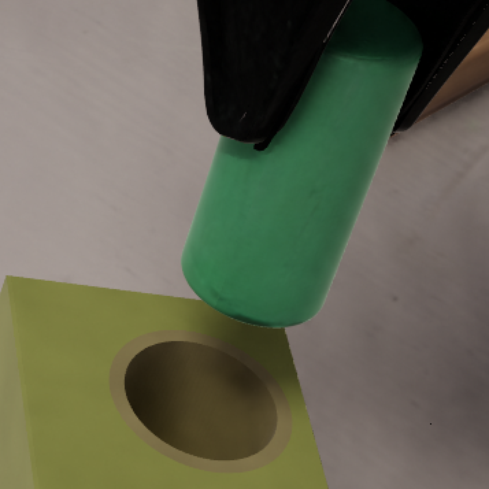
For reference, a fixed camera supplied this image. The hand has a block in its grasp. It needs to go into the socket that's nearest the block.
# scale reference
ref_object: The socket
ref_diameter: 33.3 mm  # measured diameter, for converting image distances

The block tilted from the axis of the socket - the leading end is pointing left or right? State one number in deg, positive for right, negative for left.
4
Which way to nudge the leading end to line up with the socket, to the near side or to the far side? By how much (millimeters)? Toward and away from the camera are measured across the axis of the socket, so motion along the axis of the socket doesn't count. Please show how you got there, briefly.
Leading end at (251, 282), socket at (201, 399)
Gap along the axis ≈ 23.5 mm
Pushed straight in, it lands at (214, 364)
Its miss has a component of 37.0 px to the far side
Scale that way ≈ 3.17 px/mm
Offset = 37.0 / 3.17 = 11.7 mm
So: 11.7 mm to the near side
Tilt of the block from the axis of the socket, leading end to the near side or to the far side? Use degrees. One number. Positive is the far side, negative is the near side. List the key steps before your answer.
Leading end at (251, 282)
50 mm back along its center line: (326, 72)
If it were straight, that would be at (340, 86)
The difference has a component of 8.2 px to the far side
At about 2.84 px/mm, that's 8.2 / 2.84 = 2.9 mm
Its back end leans asin(2.9 / 50) = 3° that way, so its leading end points to the near side
So: -3
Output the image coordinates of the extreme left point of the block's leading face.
(180, 255)
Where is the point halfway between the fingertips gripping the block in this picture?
(339, 133)
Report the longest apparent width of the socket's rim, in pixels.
162
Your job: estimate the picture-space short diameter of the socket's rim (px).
107
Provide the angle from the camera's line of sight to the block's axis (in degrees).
56
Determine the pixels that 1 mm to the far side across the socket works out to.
3.2
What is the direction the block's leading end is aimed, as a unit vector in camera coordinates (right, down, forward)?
[-0.25, 0.77, 0.59]
